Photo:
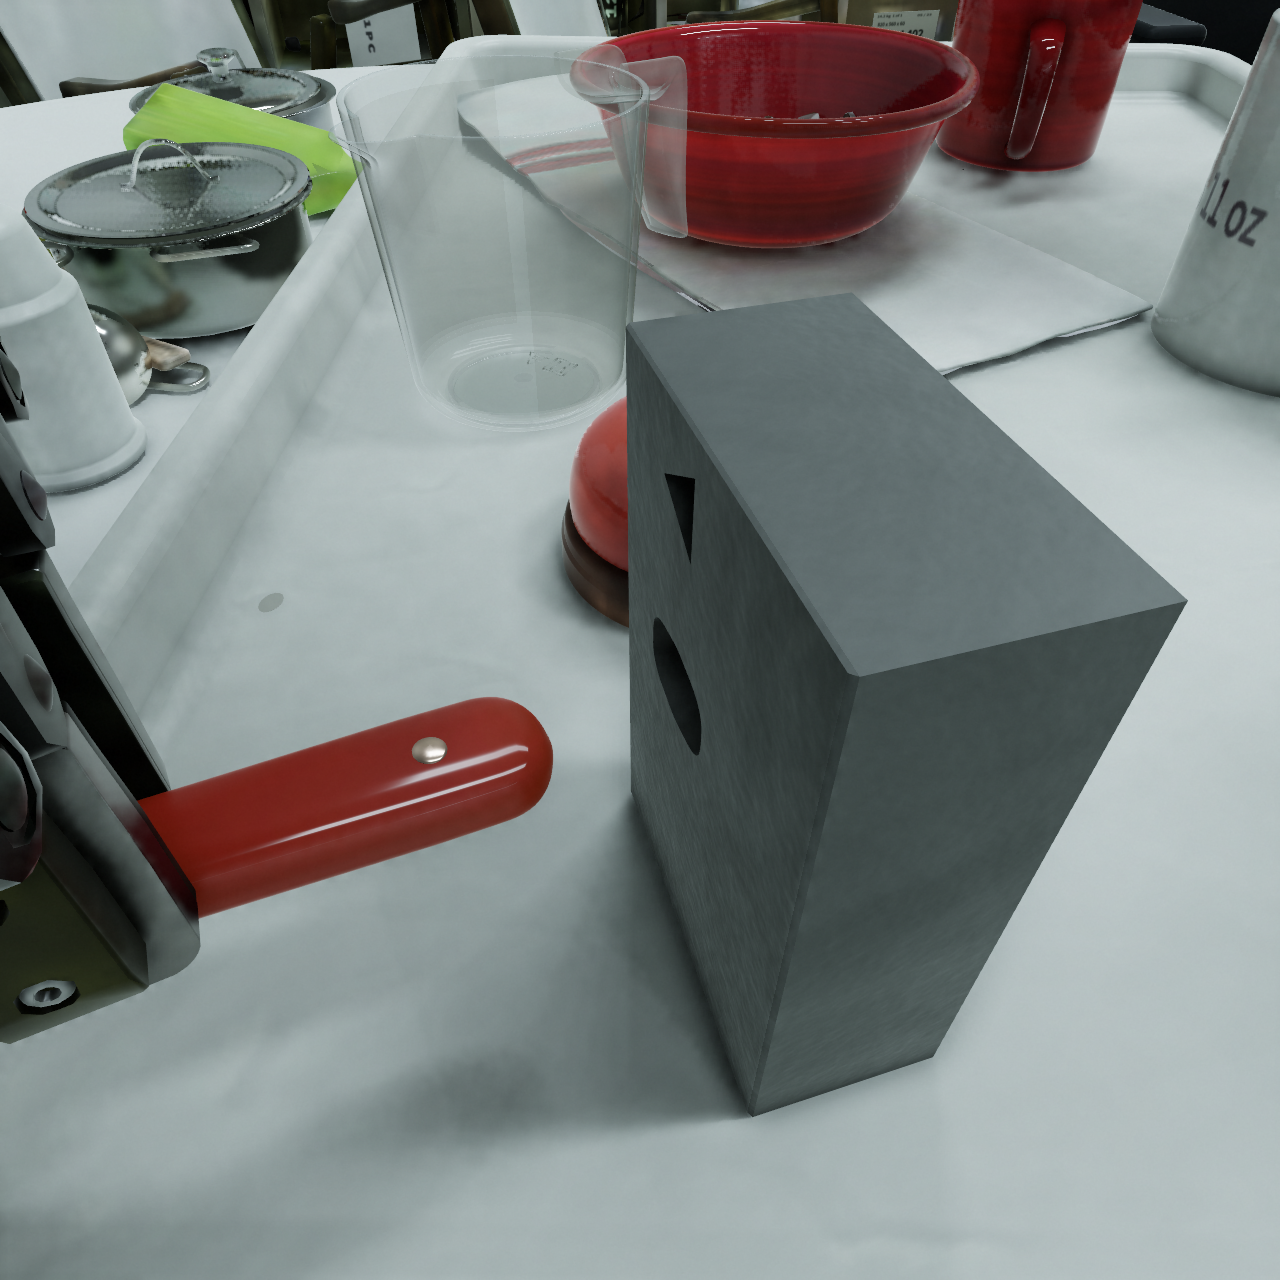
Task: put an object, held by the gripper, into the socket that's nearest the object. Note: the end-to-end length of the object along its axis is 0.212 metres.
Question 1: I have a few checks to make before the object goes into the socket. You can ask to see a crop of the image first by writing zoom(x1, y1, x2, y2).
zoom(90, 380, 790, 1080)
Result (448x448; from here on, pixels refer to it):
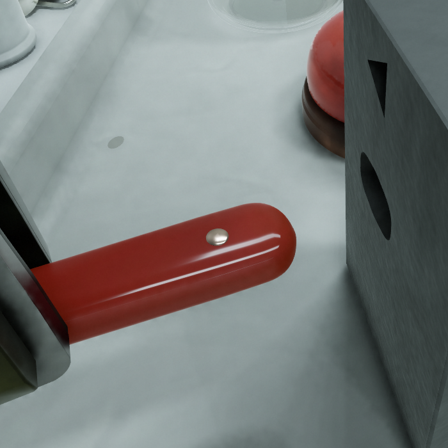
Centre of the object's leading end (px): x=292, y=230
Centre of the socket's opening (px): x=374, y=195
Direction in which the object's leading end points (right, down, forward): [0.89, -0.24, 0.39]
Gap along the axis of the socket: 18.9 mm
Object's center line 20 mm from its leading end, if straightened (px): x=202, y=251
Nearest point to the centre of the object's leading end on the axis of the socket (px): x=291, y=213
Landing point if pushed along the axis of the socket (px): x=373, y=212

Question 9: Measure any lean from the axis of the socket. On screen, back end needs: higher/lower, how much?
Higher, 4°

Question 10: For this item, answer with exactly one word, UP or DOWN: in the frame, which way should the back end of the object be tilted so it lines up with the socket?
UP

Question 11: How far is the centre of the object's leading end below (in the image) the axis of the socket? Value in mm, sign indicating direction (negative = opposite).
3.6

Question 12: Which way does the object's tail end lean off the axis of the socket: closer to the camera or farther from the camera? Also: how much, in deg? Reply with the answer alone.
11 deg closer

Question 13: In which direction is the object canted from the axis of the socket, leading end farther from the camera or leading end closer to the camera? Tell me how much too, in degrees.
11 deg farther

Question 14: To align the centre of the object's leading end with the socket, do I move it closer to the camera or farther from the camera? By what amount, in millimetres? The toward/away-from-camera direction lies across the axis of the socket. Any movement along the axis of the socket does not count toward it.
4.9 mm closer
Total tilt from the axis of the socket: 12 deg
